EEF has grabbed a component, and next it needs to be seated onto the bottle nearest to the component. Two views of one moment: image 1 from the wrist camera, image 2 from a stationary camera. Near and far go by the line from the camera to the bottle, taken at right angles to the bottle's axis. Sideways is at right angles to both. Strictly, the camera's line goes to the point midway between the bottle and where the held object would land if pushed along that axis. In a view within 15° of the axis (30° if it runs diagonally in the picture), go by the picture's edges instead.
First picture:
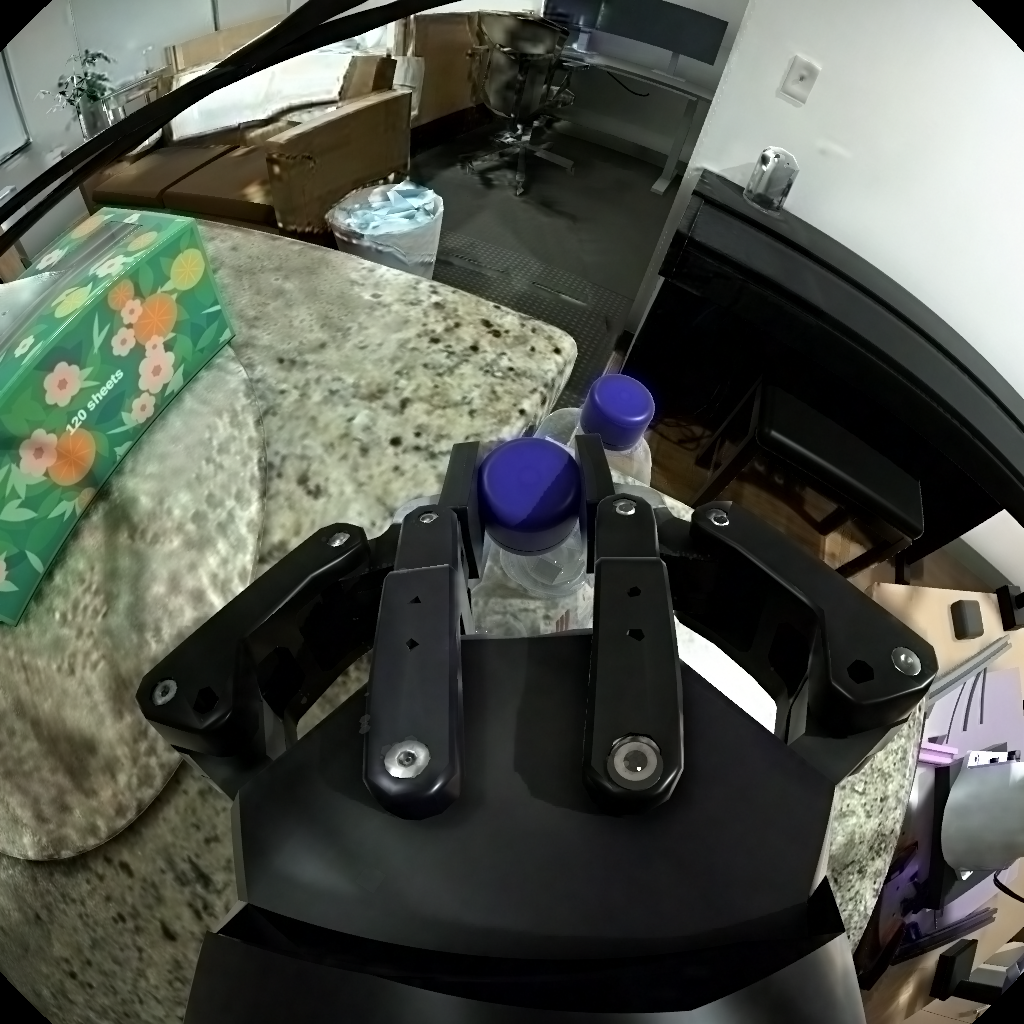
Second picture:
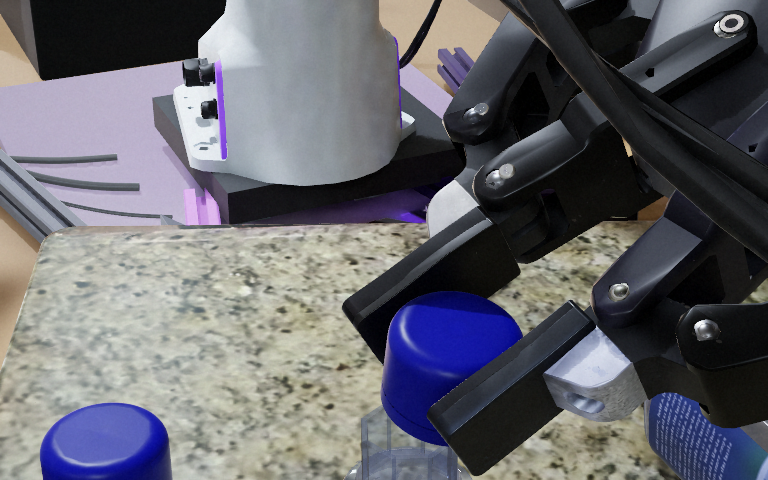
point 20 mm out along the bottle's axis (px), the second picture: (410, 357)
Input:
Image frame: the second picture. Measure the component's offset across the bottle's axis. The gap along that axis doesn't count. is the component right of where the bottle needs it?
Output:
yes
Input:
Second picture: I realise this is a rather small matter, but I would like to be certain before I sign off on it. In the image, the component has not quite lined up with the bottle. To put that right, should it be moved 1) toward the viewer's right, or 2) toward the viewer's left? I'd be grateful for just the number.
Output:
2
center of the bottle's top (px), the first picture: (563, 536)
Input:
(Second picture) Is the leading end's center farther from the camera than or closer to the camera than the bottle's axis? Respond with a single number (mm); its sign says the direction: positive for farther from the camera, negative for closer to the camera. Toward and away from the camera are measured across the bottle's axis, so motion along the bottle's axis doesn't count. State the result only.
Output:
-12.2
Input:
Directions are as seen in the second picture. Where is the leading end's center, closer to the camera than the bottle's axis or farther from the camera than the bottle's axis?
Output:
closer
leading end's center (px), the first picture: (529, 511)
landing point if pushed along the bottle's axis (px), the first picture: (521, 535)
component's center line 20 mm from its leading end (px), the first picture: (528, 477)
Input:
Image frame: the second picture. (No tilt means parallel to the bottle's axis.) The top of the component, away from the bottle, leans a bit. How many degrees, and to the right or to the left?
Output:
5° to the right
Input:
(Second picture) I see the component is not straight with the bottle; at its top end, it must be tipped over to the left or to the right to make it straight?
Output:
It must be tipped to the left.
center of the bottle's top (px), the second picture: (409, 428)
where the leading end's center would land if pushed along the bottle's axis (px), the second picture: (444, 462)
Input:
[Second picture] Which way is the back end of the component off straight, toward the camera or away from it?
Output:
Toward the camera, by 8°.
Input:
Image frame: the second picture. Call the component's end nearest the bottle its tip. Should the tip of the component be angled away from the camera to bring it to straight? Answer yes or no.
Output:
no
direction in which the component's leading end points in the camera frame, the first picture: [0.04, 0.45, 0.89]
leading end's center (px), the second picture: (446, 398)
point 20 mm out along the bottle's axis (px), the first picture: (578, 509)
